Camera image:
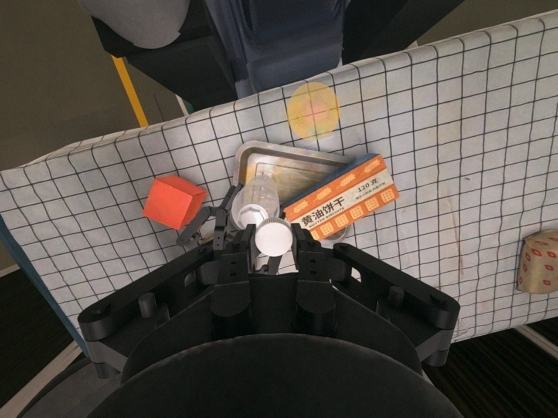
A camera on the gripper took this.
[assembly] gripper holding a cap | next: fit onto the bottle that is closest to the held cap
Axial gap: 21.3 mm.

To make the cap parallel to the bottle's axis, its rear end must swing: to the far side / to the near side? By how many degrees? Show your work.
Leading end at [273, 233]
10 mm back along its center line: [273, 238]
If it were straight, that would be at [273, 238]
The difference has a component of 0.0 px to the far side
At about 1.2 px/mm, that's 0.0 / 1.2 = 0.0 mm
Its rear end leans asin(0.0 / 10) = 0° that way
So: 0 degrees
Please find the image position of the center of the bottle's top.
[250, 222]
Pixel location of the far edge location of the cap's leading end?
[271, 249]
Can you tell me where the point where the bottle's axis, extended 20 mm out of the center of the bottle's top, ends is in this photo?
[248, 230]
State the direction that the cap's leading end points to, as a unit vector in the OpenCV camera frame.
[-0.03, -0.26, 0.96]
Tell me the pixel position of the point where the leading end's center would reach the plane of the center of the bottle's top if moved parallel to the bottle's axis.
[273, 225]
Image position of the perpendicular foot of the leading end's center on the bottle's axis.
[247, 230]
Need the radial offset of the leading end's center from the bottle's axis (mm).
21.3
